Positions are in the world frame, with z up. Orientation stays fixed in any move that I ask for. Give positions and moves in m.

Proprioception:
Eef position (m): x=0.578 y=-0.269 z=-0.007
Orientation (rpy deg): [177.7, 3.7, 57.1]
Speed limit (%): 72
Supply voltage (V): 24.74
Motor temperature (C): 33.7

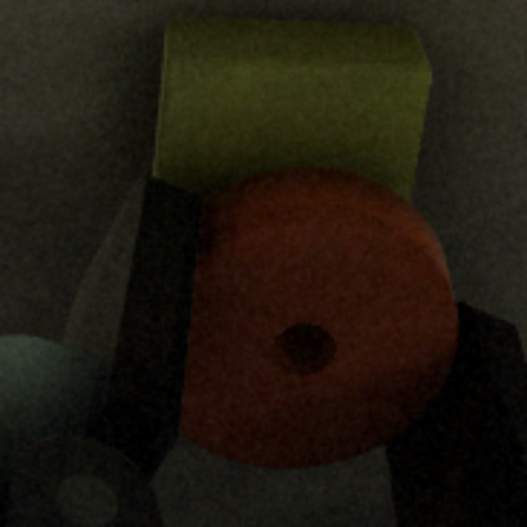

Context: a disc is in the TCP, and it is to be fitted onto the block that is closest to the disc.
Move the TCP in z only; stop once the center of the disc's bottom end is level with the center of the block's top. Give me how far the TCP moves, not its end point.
x=0.000 y=0.000 z=-0.001
